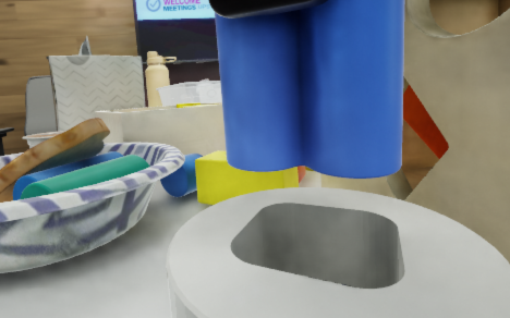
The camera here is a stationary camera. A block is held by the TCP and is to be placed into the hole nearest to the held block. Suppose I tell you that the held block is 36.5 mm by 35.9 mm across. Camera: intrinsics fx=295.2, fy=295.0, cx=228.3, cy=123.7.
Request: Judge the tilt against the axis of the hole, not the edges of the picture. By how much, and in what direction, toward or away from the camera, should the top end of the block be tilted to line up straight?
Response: 5° away from the camera
